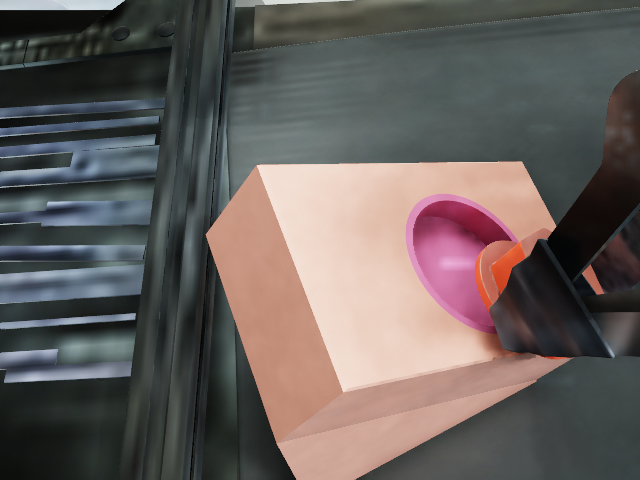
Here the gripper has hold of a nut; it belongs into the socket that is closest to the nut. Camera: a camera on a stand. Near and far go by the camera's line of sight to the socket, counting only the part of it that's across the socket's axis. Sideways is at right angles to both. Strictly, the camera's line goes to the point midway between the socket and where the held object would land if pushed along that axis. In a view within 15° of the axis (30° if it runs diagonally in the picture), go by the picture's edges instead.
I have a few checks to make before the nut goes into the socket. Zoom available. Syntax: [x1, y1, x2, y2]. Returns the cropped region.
[260, 100, 640, 480]
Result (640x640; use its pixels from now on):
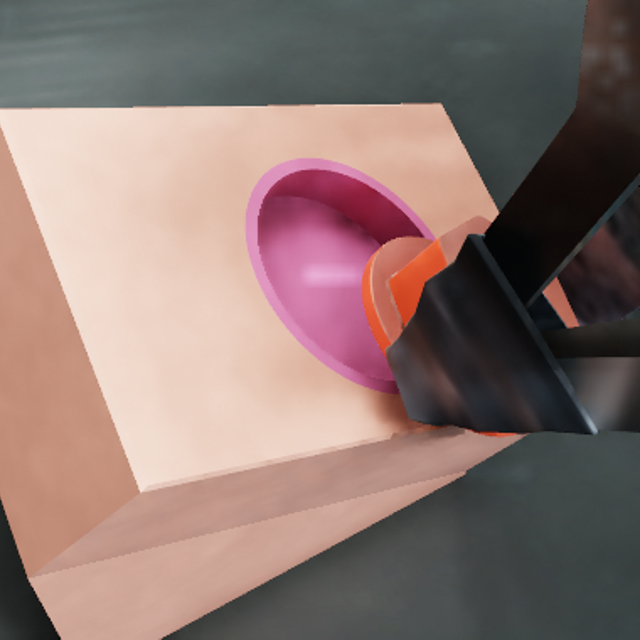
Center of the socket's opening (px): [359, 271]
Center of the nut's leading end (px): [450, 338]
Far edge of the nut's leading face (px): [495, 301]
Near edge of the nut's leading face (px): [399, 380]
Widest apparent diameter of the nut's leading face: 232 px
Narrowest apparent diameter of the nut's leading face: 124 px
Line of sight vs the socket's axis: 51°
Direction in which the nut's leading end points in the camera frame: [-0.50, 0.58, 0.64]
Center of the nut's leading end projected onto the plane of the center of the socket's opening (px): [424, 356]
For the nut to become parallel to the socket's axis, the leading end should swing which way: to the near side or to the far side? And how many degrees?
Far side, 5°
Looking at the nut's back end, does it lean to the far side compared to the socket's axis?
Yes
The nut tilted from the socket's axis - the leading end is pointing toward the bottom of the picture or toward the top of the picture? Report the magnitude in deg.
Down, 3°
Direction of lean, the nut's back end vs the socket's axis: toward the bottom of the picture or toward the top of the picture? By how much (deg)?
Up, 3°
